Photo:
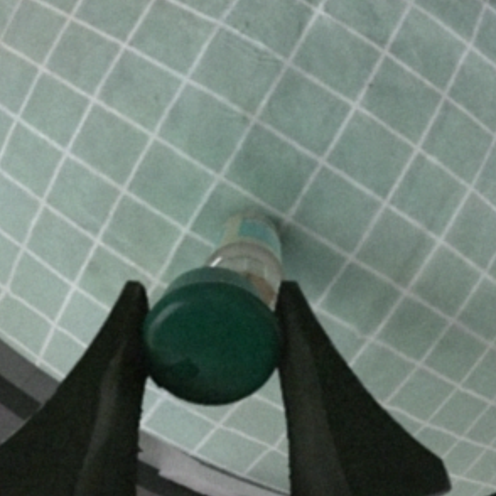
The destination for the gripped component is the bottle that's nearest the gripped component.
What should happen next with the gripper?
Tilt the gripped component's tail end 4.9° to the left, pivoting on its leading end. Shift the gripped component 8.4 mm to the right and 4.3 mm away from the viewer. Then guide it straight on.
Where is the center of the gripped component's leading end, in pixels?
(212,316)
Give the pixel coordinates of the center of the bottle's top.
(239,308)
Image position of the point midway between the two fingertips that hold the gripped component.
(213,301)
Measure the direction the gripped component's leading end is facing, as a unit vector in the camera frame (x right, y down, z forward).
[0.02, -0.09, 1.00]
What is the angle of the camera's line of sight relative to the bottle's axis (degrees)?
24.2°
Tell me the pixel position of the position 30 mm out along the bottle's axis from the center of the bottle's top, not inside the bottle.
(233,350)
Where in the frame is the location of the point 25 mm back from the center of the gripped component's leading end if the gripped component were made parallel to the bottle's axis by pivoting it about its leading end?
(199,358)
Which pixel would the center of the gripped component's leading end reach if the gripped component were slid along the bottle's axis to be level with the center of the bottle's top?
(219,293)
